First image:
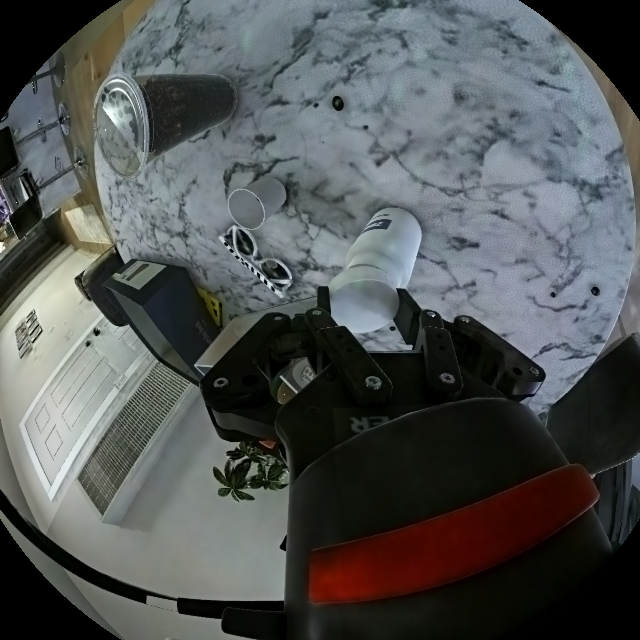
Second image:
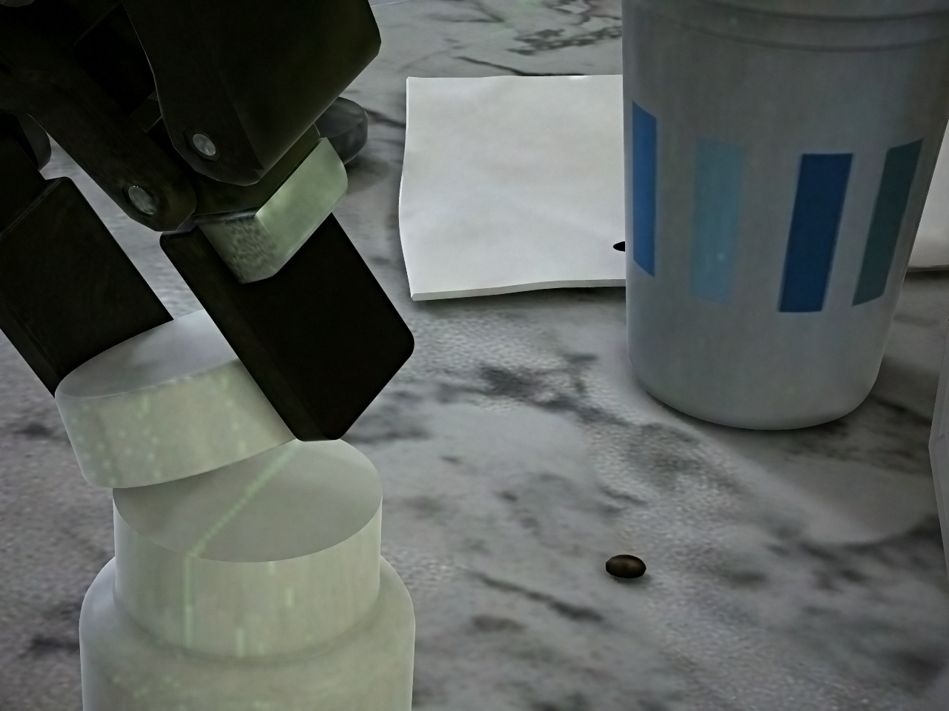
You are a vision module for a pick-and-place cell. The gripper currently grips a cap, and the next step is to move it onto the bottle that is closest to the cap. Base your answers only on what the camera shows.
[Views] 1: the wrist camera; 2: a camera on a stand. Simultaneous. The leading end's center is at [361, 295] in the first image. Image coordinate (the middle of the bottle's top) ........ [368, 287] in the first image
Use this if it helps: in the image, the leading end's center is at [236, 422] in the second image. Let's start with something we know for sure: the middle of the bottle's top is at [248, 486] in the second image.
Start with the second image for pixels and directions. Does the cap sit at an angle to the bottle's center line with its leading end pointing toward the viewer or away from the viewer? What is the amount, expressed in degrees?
toward, 16.8 deg
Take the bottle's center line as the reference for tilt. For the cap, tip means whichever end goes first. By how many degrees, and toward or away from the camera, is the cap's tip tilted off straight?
16.8 degrees, toward the camera.
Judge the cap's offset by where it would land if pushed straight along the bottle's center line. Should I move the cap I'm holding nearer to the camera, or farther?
I should move it farther.
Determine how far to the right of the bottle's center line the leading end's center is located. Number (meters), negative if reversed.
-0.0018
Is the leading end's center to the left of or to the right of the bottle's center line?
left
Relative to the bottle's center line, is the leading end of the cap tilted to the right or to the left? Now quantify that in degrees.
right, 19.0 deg
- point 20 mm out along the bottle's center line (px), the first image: [359, 306]
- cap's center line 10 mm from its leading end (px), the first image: [363, 305]
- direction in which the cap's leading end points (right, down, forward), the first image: [0.00, -0.72, 0.69]
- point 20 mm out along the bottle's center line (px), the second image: [248, 371]
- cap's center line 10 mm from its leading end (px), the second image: [213, 359]
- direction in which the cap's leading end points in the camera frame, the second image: [0.31, 0.92, 0.23]
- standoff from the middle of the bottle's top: 0.0135 m
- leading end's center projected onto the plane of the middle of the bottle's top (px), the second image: [236, 499]
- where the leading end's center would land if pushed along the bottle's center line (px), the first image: [367, 283]
